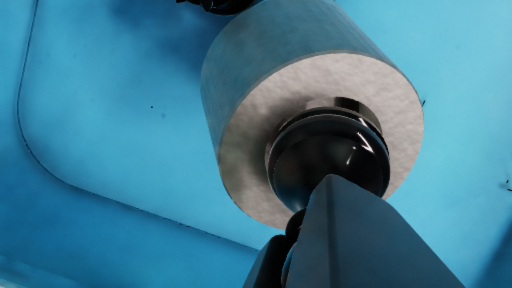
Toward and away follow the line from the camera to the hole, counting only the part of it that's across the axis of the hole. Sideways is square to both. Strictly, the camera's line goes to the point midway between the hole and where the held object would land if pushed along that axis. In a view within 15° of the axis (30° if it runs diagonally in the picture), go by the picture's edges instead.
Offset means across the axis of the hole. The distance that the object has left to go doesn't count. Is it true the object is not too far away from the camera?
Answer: Yes
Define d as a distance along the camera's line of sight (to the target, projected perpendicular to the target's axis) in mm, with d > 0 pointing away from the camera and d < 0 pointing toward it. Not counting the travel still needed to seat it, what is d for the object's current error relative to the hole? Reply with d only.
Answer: -1.5
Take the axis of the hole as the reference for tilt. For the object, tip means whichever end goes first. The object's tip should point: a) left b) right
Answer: a
